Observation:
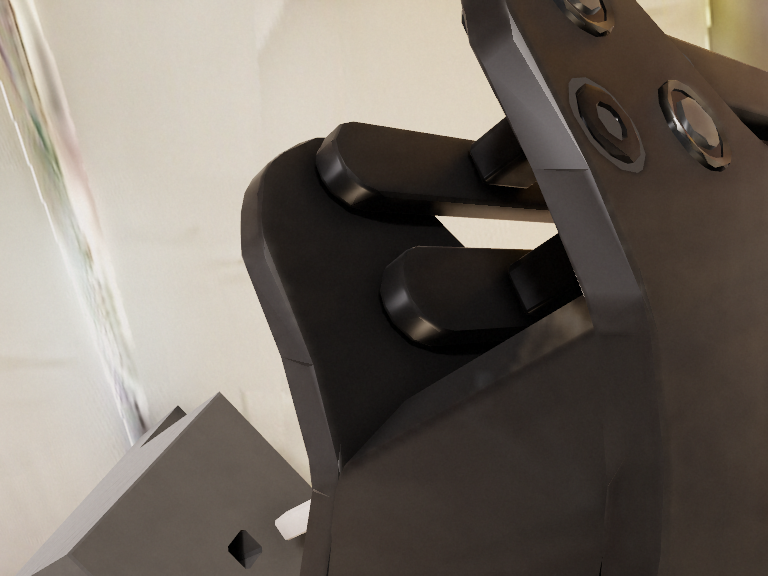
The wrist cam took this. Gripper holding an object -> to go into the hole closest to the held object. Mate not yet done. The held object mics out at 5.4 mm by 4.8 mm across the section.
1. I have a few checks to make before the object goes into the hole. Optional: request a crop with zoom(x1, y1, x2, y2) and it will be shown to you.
zoom(200, 456, 320, 576)
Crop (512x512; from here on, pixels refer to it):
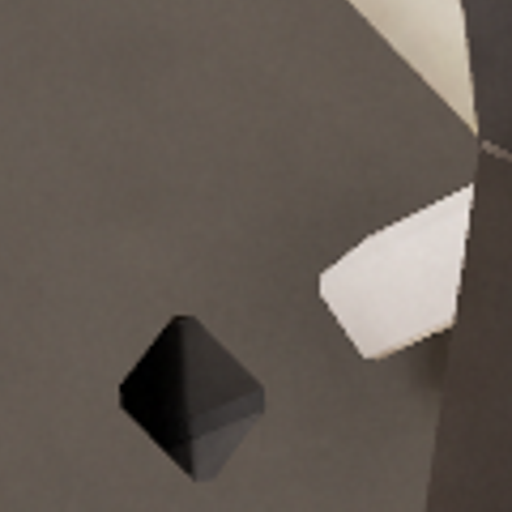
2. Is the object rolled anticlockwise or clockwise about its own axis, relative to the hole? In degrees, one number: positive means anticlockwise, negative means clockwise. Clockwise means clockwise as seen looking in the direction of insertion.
-13
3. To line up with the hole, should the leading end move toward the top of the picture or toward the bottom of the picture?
Down
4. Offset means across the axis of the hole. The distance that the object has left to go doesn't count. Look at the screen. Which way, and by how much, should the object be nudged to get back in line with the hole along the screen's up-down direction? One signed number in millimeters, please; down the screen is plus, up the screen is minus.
+1.0 mm
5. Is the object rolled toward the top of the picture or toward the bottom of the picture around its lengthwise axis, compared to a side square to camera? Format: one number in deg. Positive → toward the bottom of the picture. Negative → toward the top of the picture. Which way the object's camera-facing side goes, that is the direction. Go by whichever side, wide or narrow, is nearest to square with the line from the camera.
11
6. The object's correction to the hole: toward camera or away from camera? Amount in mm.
Toward camera, 1.8 mm.
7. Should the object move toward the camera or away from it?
toward
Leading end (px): (371, 298)
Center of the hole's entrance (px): (193, 397)
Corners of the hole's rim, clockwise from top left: (182, 304), (274, 397), (204, 492), (110, 397)
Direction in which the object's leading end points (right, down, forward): [-0.56, 0.43, 0.71]
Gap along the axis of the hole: 17.6 mm
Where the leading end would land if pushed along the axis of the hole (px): (213, 369)
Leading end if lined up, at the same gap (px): (352, 328)
